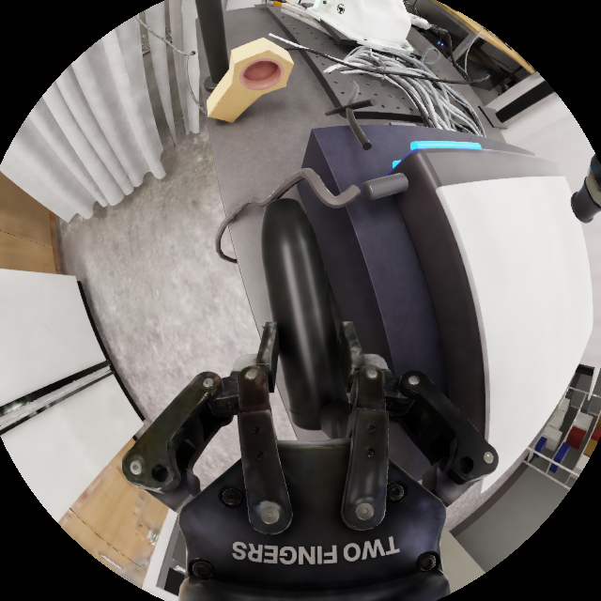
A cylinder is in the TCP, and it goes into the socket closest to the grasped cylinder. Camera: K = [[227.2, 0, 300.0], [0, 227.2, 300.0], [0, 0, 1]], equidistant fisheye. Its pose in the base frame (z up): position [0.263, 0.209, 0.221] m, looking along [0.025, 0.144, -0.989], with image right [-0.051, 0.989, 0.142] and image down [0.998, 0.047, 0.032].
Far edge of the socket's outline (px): (265, 87)
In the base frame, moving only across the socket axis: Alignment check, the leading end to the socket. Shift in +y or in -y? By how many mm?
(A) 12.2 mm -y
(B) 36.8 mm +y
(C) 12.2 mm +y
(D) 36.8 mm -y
C
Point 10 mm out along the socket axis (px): (263, 80)
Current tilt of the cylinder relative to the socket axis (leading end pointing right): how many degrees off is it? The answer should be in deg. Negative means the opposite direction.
3
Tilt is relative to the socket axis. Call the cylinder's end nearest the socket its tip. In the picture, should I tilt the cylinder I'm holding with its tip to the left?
Yes
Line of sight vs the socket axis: 36°
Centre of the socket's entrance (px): (261, 74)
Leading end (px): (281, 205)
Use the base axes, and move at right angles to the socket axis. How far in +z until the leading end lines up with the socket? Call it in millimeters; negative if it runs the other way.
1.9
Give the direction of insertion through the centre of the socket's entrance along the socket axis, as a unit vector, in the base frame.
[-0.96, -0.29, 0.00]
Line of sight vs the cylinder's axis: 63°
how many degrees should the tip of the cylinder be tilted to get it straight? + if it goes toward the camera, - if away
+7°
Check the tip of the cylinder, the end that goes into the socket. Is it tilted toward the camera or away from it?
Away from it
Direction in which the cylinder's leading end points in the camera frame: [-0.18, -0.98, 0.05]
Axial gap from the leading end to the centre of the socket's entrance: 152.4 mm
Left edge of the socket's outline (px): (242, 80)
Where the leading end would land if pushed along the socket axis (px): (248, 78)
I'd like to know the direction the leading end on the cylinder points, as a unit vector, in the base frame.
[-0.97, -0.22, -0.10]
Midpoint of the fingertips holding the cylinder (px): (308, 334)
